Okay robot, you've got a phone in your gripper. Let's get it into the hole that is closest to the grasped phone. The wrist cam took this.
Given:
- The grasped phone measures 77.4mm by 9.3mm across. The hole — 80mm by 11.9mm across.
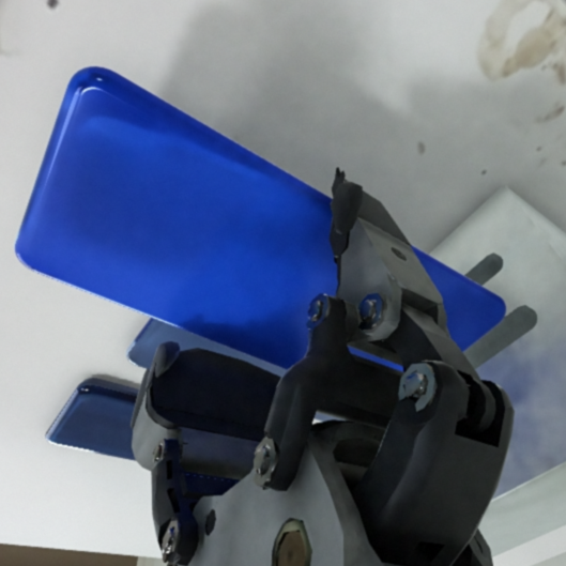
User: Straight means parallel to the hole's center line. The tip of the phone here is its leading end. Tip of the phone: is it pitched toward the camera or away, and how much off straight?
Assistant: Toward, 6°
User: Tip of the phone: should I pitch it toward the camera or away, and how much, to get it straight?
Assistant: Away, 6°
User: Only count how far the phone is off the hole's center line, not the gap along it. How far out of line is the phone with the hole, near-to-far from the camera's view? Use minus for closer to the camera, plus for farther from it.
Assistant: +3.8 mm
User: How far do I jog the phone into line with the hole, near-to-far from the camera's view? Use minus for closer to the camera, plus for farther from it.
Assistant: -3.8 mm
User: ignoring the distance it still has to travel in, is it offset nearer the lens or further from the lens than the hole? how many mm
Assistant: further from the lens, 3.8 mm
